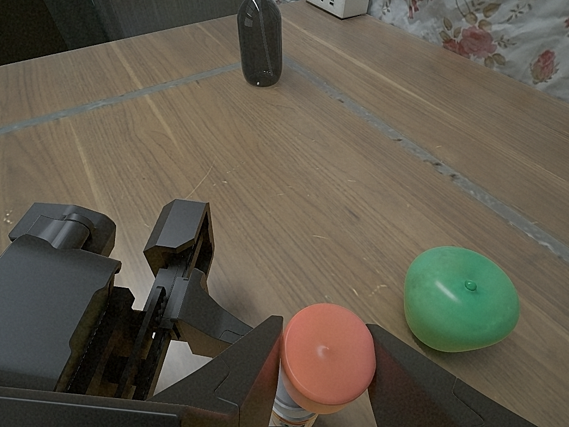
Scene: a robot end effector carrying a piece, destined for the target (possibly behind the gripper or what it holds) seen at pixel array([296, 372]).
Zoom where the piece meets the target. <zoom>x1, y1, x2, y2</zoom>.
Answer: <zoom>240, 237, 430, 427</zoom>
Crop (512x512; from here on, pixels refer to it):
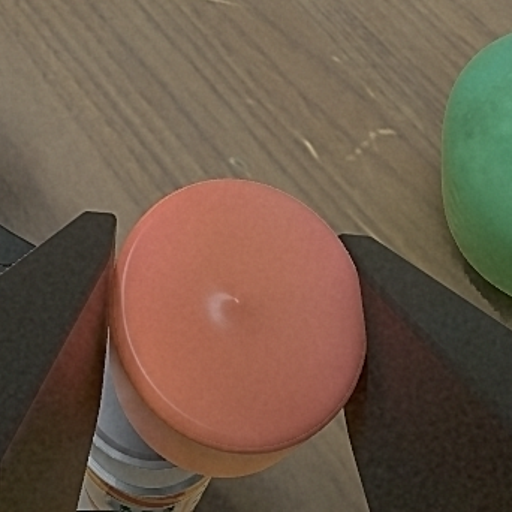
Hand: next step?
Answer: Swing the piece's tail end 2.7° toward the top of the picture, pivoting on its lower end. Shift the piece 7.7 mm left and 0.7 mm toward the top of the picture. Then guide it straight on.
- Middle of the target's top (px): x=153, y=364
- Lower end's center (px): x=216, y=350
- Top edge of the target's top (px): x=151, y=272
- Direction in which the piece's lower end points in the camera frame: [0.00, 0.60, 0.80]
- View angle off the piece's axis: 12.2°
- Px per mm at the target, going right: 7.3
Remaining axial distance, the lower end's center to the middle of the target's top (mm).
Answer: Unclear when looking along the axis: about 9 to 23 mm. A look from the side would help.
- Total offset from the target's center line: 7.7 mm
